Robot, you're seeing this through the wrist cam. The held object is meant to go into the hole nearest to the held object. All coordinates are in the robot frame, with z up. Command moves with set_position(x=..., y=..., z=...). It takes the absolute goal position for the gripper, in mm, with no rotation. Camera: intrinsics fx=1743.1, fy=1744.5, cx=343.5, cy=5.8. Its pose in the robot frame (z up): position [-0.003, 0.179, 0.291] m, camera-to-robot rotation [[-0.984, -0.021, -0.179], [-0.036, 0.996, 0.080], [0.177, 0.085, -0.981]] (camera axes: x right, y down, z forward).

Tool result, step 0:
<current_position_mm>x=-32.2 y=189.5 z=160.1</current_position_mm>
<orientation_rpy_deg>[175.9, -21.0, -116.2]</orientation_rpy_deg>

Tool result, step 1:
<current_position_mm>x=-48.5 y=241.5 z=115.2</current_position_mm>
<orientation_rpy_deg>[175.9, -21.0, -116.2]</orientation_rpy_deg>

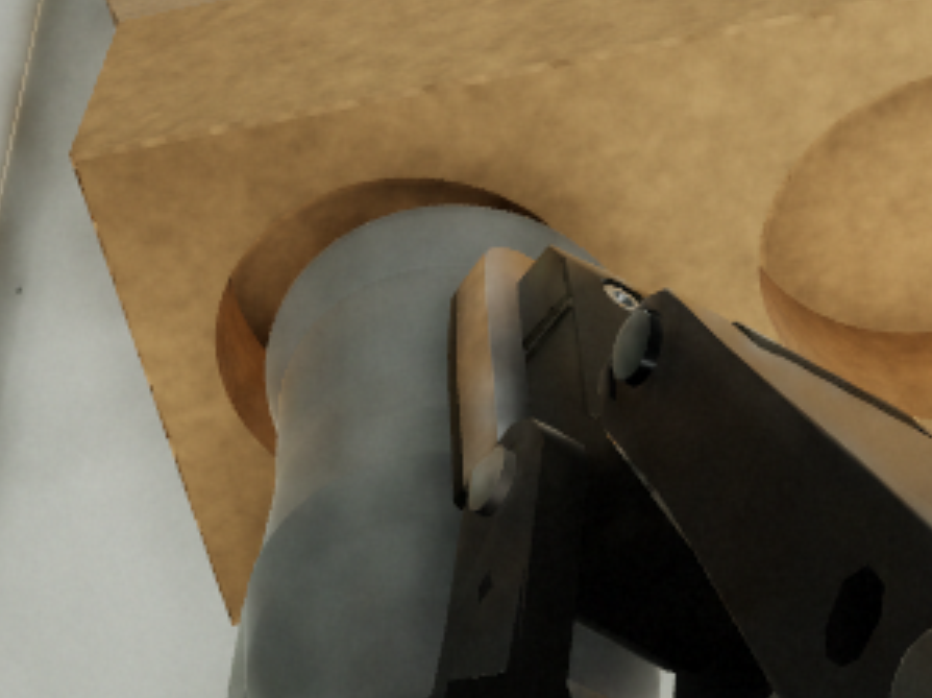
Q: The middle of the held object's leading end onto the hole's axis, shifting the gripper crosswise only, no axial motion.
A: set_position(x=-43.4, y=241.7, z=114.1)

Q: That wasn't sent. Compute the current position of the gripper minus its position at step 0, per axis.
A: x=-16.3 y=52.0 z=-44.9

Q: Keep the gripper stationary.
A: set_position(x=-48.5, y=241.5, z=115.2)
